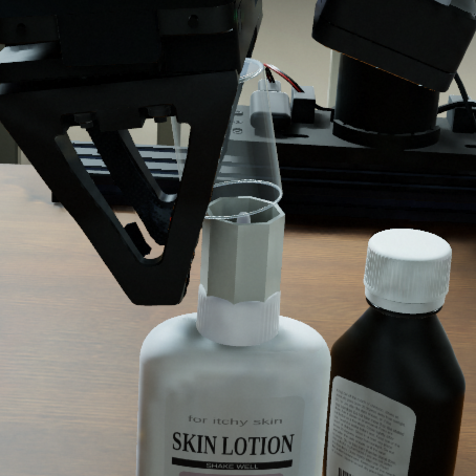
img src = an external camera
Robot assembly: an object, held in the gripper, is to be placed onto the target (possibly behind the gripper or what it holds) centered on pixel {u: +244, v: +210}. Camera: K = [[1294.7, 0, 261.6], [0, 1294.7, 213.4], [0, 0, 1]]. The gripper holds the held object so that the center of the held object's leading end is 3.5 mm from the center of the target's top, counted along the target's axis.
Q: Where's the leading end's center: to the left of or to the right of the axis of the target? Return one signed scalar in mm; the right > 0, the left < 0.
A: -3.7
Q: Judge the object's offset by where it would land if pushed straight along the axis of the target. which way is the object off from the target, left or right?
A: left
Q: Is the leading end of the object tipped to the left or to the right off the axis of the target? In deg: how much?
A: Right, 10 degrees
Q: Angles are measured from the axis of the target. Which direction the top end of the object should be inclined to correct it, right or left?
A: It should be inclined to the right.
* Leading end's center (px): x=233, y=199
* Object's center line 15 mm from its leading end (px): x=226, y=154
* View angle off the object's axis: 69 degrees
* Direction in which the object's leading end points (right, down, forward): [0.12, 0.92, 0.37]
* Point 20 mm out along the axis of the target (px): x=247, y=149
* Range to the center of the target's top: 40.4 cm
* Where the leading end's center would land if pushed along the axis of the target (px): x=232, y=210
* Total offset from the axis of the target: 3.7 mm
